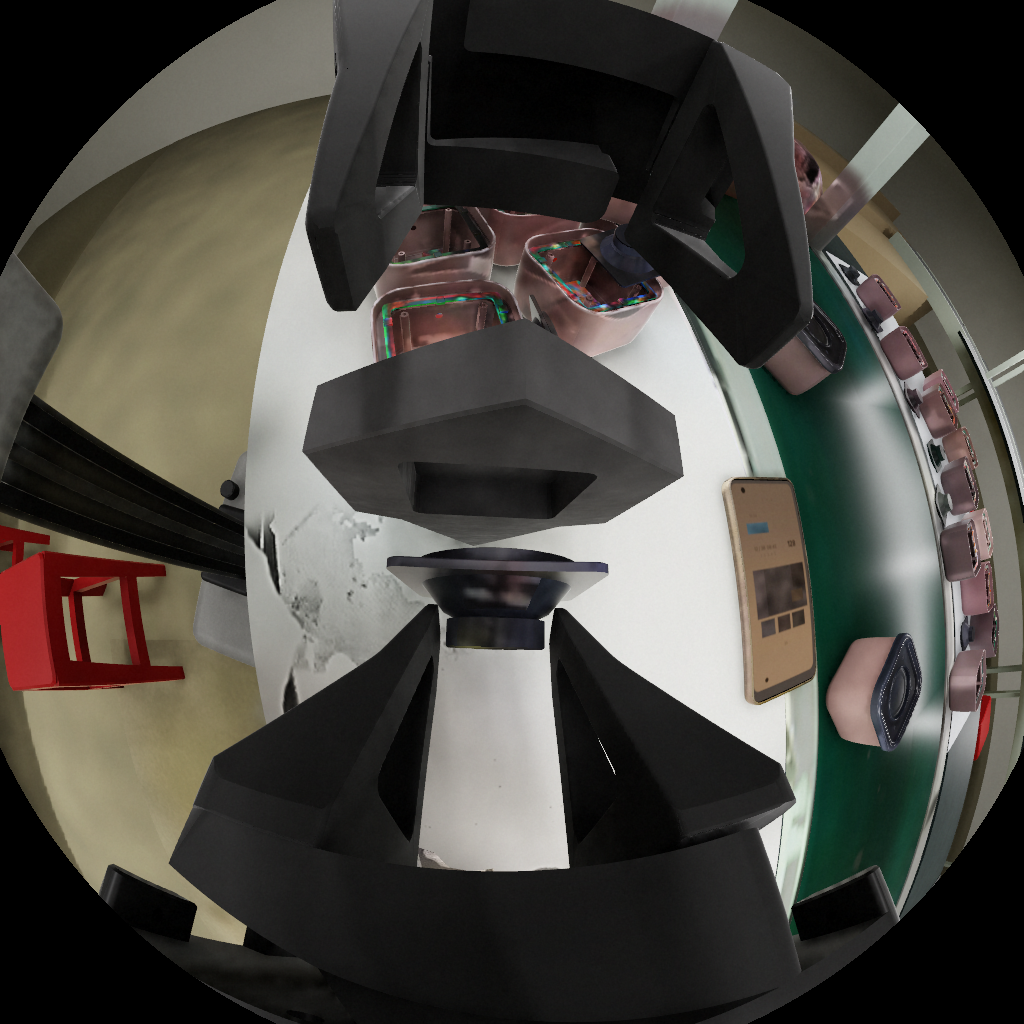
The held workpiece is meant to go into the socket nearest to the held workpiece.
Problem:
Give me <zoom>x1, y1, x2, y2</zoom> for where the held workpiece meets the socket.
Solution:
<zoom>320, 290, 730, 700</zoom>
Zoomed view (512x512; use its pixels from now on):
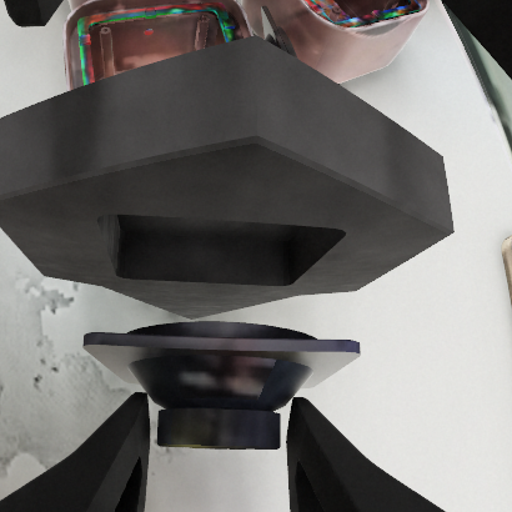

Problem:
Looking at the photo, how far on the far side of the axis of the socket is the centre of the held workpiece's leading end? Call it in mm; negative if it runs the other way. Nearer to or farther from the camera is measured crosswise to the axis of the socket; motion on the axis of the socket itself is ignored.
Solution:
-5

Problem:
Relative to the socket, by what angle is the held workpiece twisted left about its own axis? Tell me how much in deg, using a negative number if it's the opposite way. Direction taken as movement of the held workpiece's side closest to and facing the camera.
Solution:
6

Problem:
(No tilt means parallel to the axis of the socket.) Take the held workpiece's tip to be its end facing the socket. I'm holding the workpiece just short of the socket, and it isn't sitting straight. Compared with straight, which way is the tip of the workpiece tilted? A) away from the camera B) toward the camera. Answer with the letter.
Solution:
A

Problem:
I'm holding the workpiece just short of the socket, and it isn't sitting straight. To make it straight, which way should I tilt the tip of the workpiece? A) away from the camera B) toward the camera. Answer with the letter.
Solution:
B
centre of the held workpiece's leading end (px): [221, 343]
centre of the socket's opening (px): [213, 258]
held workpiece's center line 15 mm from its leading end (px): [219, 407]
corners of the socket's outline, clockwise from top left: [94, 213], [351, 229], [289, 286], [117, 278]
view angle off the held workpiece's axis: 77°
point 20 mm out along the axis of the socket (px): [211, 336]
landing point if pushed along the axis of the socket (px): [223, 252]
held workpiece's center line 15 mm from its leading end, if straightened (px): [220, 407]
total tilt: 6°
